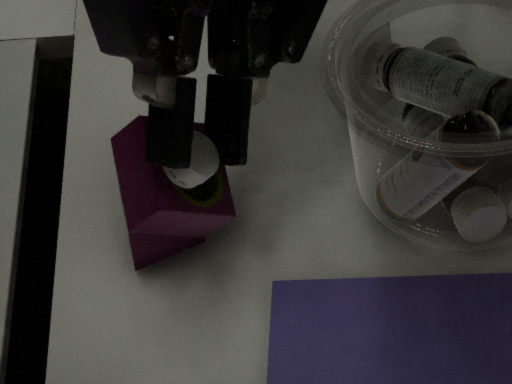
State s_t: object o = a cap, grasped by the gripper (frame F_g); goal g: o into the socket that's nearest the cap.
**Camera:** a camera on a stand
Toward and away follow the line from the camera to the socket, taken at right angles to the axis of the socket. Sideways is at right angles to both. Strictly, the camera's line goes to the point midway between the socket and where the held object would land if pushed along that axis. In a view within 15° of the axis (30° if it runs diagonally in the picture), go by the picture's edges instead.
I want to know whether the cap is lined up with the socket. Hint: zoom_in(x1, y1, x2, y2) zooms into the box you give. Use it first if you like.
zoom_in(80, 80, 250, 250)
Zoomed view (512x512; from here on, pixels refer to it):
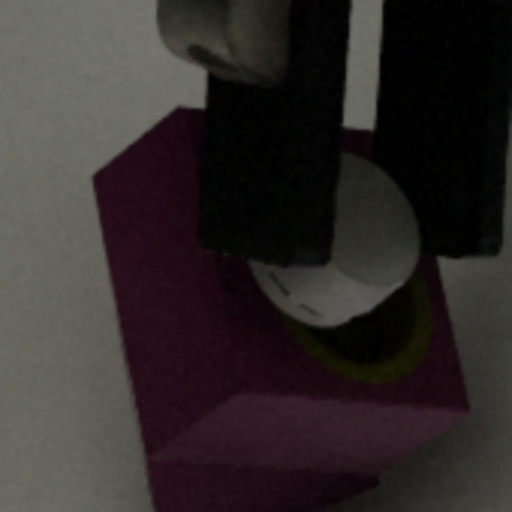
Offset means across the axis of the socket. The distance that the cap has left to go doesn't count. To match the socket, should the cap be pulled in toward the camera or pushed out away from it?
Pushed out
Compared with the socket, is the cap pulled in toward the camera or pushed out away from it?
Pulled in
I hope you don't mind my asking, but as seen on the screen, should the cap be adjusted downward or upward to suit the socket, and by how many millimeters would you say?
Downward, 7.3 mm
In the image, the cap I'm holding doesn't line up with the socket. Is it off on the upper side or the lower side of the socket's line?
upper
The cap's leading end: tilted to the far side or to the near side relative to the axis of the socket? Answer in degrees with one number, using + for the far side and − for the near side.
-2
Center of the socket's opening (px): (350, 291)
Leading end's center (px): (304, 261)
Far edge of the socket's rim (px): (395, 257)
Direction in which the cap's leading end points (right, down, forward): [-0.61, 0.43, 0.67]
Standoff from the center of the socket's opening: 5.3 mm
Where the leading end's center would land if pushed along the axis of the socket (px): (283, 276)
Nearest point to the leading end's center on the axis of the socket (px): (371, 275)
